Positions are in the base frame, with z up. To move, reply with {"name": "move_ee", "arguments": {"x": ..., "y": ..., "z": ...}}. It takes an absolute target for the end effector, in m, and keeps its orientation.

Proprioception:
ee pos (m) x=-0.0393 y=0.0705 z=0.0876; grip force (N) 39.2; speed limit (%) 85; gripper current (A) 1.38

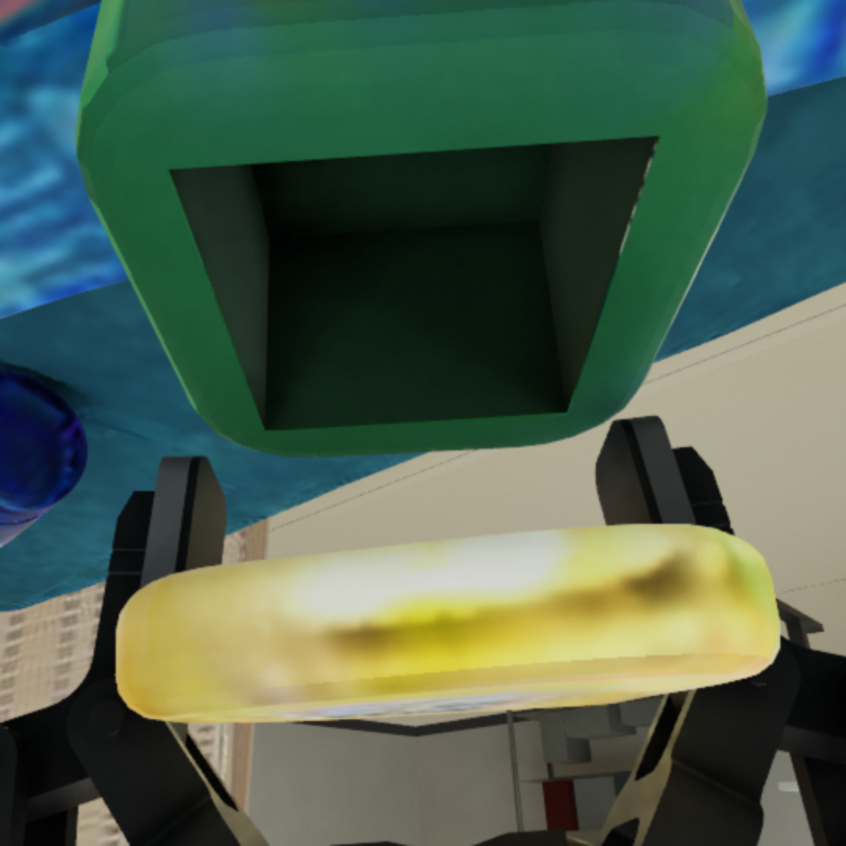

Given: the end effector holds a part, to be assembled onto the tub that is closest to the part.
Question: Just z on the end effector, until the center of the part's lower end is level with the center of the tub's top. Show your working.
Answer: Now at x=-0.0393 y=0.0705 z=0.0876
Move by x=0.0000 y=0.0000 z=-0.0279
x: -0.0393 + 0.0000 = -0.0393
y: 0.0705 + 0.0000 = 0.0705
z: 0.0876 - 0.0279 = 0.0597
=> {"name": "move_ee", "arguments": {"x": -0.0393, "y": 0.0705, "z": 0.0597}}
